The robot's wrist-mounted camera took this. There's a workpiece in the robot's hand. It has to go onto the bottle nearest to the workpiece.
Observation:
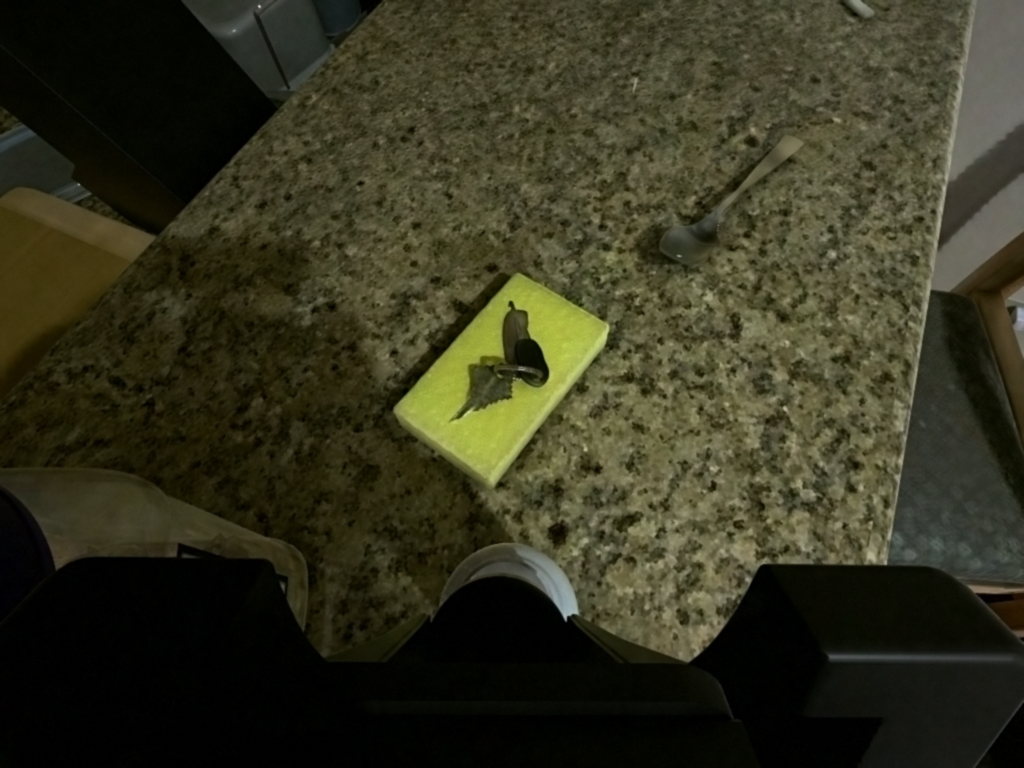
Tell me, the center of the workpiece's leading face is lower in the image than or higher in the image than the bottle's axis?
Lower
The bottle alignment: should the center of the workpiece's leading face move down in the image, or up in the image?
Up
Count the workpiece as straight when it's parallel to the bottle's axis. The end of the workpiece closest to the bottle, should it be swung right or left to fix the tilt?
It should be swung right.
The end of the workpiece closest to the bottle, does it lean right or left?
It leans left.
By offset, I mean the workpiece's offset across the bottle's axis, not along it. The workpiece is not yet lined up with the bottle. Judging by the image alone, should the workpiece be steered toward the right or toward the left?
Toward the right
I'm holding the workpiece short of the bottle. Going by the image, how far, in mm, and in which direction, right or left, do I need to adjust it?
1.2 mm, right
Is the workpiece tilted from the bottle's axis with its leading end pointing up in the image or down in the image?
Up
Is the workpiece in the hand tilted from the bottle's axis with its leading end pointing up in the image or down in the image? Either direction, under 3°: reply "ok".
Up
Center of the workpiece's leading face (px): (498, 644)
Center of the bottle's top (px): (504, 610)
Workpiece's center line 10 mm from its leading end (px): (498, 652)
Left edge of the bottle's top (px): (453, 610)
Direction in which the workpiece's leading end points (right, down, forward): [-0.02, 0.24, 0.97]
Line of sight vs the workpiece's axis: 12°
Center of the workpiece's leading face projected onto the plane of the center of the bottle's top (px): (500, 645)
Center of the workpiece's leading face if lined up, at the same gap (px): (502, 608)
